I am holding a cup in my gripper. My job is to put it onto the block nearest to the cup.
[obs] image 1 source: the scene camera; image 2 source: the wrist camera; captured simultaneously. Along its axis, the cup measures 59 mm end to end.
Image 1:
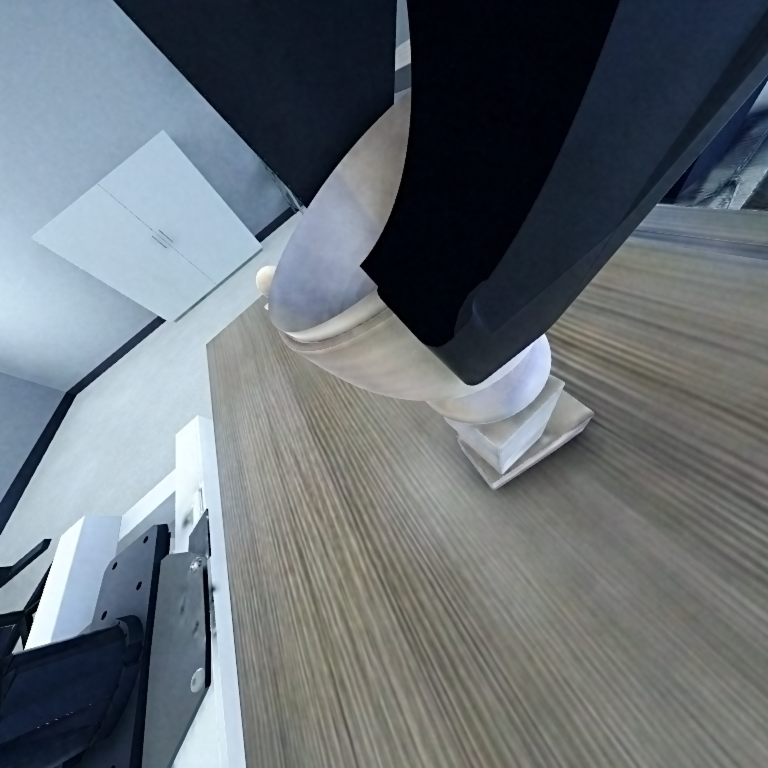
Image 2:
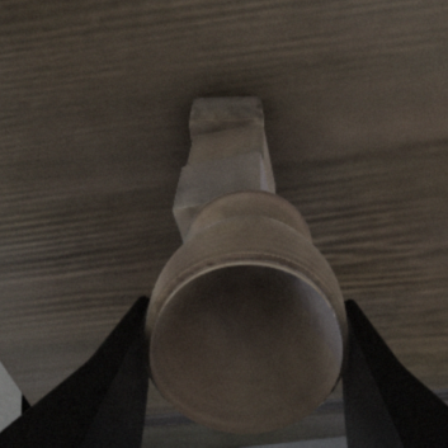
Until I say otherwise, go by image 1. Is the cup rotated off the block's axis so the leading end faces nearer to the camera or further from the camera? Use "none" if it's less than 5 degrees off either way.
further
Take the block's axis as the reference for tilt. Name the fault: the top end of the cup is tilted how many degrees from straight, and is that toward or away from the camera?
7 degrees toward the camera
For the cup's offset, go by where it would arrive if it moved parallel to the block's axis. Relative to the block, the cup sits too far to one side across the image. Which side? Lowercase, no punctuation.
left
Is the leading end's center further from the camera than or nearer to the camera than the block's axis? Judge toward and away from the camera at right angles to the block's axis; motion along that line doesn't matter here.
further
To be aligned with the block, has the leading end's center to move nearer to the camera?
yes
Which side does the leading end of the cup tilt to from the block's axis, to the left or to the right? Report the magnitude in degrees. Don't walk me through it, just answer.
right, 12 degrees
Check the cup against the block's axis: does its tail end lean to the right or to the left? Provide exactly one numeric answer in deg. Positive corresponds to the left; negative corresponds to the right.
12
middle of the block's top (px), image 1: x=491, y=387
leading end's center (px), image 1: x=475, y=365
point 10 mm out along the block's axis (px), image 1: x=490, y=372
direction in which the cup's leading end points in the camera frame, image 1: [0.59, 0.34, 0.73]
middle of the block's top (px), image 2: x=226, y=239
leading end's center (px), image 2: x=247, y=249
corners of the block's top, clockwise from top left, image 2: x=170, y=209, x=260, y=193, x=278, y=266, x=195, y=279
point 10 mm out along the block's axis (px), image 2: x=224, y=257
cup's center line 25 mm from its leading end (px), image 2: x=246, y=285
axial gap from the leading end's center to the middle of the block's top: 6 mm
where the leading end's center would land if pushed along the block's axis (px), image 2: x=247, y=237
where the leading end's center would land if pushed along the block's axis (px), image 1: x=476, y=375
